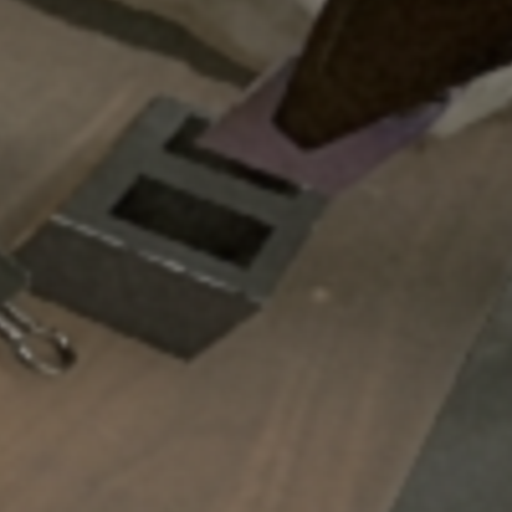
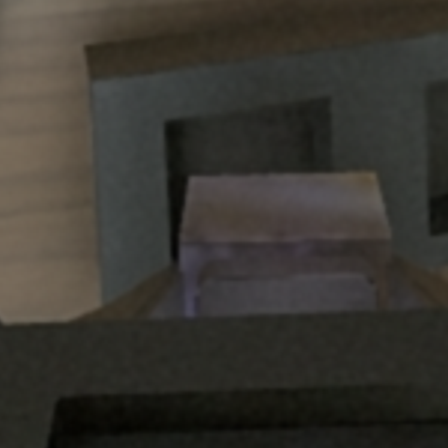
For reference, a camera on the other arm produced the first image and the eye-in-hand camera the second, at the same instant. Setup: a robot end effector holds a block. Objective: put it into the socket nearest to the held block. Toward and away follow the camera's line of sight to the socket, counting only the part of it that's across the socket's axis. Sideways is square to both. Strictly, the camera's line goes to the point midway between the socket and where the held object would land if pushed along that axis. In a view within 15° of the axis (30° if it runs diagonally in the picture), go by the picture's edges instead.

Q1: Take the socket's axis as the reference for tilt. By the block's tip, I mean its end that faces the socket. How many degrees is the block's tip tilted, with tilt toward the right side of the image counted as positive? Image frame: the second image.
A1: 13°
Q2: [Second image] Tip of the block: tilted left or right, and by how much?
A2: Right by 13°
